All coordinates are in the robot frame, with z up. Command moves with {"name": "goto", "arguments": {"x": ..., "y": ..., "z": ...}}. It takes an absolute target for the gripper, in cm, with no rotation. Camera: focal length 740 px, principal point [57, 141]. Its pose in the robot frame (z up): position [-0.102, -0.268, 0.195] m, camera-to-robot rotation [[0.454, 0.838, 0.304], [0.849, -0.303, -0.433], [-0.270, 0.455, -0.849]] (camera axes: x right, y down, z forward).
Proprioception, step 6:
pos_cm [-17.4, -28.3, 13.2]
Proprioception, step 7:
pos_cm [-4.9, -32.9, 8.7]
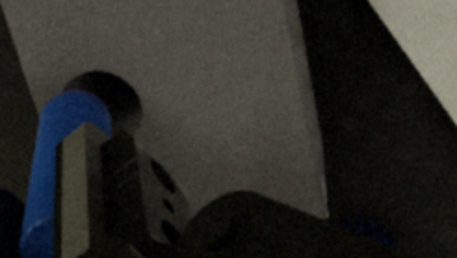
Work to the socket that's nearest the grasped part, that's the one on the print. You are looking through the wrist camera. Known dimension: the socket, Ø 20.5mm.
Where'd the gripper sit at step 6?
[-17.4, -28.3, 13.2]

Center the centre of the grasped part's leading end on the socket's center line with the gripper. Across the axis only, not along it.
{"name": "goto", "arguments": {"x": -4.6, "y": -32.7, "z": 8.7}}

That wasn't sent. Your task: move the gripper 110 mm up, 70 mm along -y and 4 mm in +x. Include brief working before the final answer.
Now at [-4.9, -32.9, 8.7]
Move by [0.4, -7.0, 11.0]
x: -4.9 + 0.4 = -4.5
y: -32.9 - 7.0 = -39.9
z: 8.7 + 11.0 = 19.7
Answer: {"name": "goto", "arguments": {"x": -4.5, "y": -39.9, "z": 19.7}}
